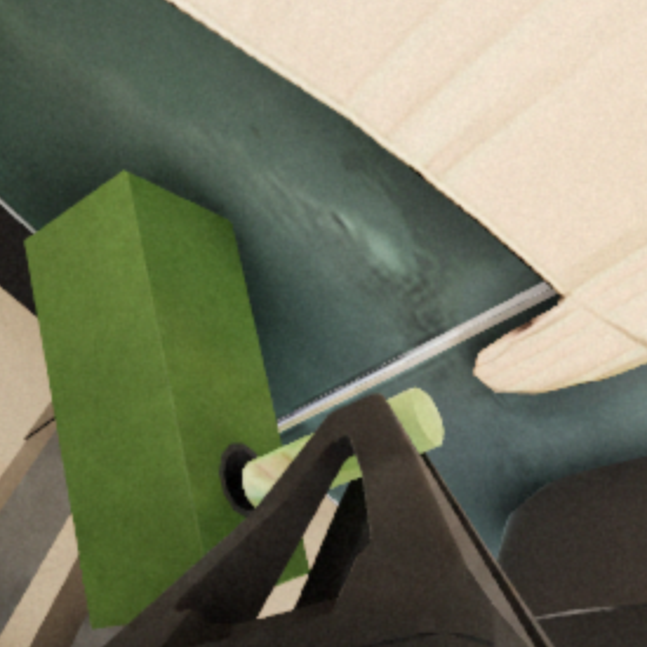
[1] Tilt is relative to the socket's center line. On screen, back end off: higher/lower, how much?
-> Higher, 6°

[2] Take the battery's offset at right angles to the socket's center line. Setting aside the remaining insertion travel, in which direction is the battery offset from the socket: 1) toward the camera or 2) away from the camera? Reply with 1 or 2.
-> 1

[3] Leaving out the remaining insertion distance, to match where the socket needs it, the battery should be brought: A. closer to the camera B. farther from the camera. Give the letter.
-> B

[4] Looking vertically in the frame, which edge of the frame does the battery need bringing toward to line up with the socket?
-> The top edge
